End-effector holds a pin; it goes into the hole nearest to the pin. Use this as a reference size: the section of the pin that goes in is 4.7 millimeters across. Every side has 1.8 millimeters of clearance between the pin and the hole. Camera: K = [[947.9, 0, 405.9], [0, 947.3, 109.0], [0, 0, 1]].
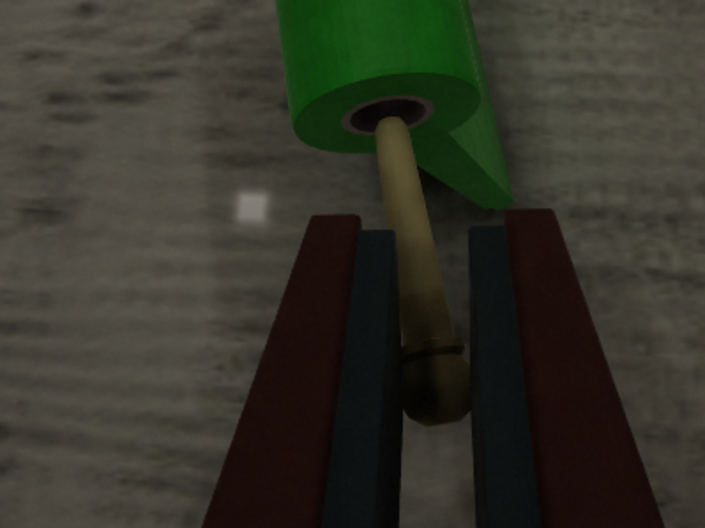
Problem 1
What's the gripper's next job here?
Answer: Shift the pin 2.5 mm to the far side. Then slide it straight in.
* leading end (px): (389, 121)
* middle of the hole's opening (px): (387, 116)
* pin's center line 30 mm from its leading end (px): (444, 423)
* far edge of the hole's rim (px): (390, 130)
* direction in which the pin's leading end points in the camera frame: [-0.17, -0.90, 0.40]
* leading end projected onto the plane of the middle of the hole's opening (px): (387, 106)
